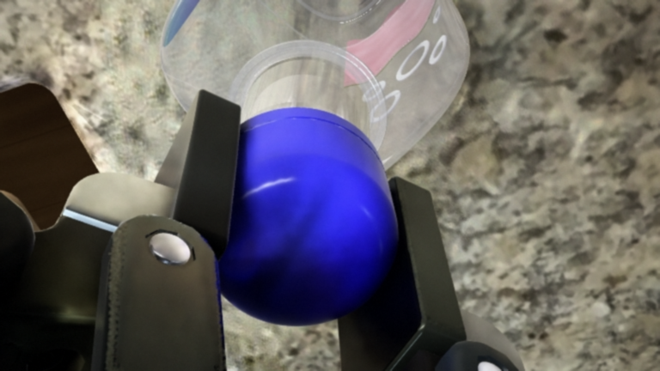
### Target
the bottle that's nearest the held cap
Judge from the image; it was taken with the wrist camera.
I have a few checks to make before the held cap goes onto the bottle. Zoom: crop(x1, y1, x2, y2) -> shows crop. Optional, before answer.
crop(160, 80, 400, 320)
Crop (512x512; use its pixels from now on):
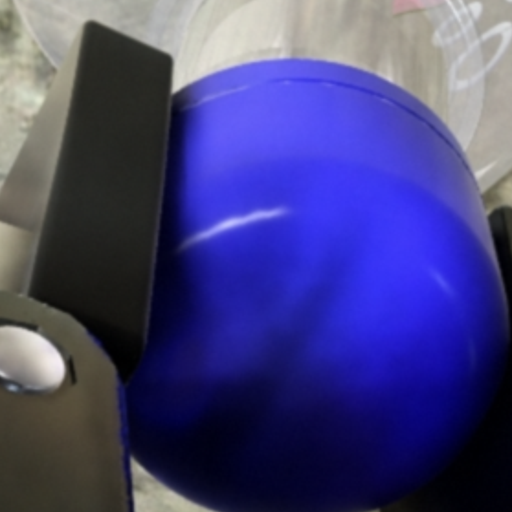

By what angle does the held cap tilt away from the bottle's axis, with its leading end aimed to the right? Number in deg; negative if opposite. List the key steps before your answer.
Leading end at [289, 235]
20 mm back along its center line: [303, 378]
If it were straight, that would be at [265, 381]
The difference has a component of 36.4 px to the right
At about 14.72 px/mm, that's 36.4 / 14.72 = 2.5 mm
Its back end leans asin(2.5 / 20) = 7° that way, so its leading end points to the left
So: -7

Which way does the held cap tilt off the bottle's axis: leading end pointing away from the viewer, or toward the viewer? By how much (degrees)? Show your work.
If it were straight, the held cap would be seen about 30° from end-on
It's seen about 29° from end-on
Its back end leans 30 - 29 = 1° toward the viewer, so its leading end points away from the viewer
So: Away, 1°

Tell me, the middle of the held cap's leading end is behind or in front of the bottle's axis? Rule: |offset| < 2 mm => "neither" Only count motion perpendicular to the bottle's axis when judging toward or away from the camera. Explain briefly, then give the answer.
Leading end at [289, 235], bottle at [295, 187]
Gap along the axis ≈ 7.3 mm
Pushed straight on, it lands at [296, 192]
Its miss has a component of 4.1 px away from the viewer
Scale that way ≈ 10.6 px/mm
Offset = 4.1 / 10.6 = 0.4 mm
So: neither
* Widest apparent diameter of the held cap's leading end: 389 px
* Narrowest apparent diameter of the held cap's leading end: 337 px
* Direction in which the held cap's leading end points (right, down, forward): [-0.08, -0.48, 0.87]
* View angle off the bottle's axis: 29°
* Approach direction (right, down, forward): [0.04, -0.49, 0.87]
